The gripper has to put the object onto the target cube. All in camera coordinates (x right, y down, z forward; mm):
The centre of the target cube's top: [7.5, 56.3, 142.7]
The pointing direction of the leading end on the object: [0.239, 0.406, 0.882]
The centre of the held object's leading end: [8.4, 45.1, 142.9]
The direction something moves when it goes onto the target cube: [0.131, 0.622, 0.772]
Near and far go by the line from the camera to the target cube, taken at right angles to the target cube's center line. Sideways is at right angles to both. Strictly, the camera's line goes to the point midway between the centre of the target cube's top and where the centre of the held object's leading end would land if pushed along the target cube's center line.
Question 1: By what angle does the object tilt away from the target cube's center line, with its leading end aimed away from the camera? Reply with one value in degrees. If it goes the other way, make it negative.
+12
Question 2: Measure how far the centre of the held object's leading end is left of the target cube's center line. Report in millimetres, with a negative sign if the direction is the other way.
-3.6
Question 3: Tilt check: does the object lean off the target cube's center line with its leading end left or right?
Right
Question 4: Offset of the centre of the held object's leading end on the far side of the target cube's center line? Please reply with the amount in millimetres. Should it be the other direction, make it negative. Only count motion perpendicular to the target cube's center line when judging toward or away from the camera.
+8.3
